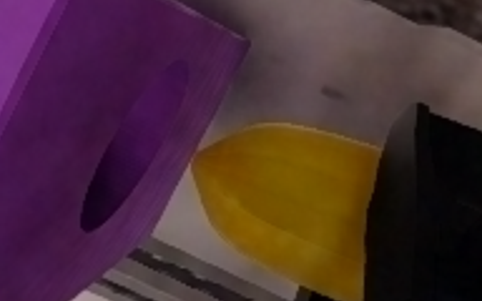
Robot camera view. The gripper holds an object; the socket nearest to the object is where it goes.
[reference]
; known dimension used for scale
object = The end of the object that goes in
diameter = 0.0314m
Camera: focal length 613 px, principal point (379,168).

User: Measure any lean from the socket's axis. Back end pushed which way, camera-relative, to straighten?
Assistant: Toward the camera.
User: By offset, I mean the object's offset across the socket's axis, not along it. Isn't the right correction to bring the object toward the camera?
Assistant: Yes
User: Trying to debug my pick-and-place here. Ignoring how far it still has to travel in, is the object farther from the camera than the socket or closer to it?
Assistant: Farther
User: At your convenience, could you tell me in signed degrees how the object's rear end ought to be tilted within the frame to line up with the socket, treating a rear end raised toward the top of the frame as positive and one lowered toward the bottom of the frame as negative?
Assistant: -7.4°
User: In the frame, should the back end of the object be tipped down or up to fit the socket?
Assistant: down
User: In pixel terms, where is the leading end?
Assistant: (191,160)
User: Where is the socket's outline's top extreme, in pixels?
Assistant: (188,61)
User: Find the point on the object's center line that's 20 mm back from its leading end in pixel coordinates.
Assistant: (292,197)
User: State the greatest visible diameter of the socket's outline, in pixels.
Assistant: 199
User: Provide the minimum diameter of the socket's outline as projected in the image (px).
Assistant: 46
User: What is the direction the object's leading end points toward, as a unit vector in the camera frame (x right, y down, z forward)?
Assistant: [-0.88, -0.36, -0.32]
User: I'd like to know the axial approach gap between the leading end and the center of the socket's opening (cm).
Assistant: 0.87
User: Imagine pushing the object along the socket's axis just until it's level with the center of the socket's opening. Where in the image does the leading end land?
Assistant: (148,137)
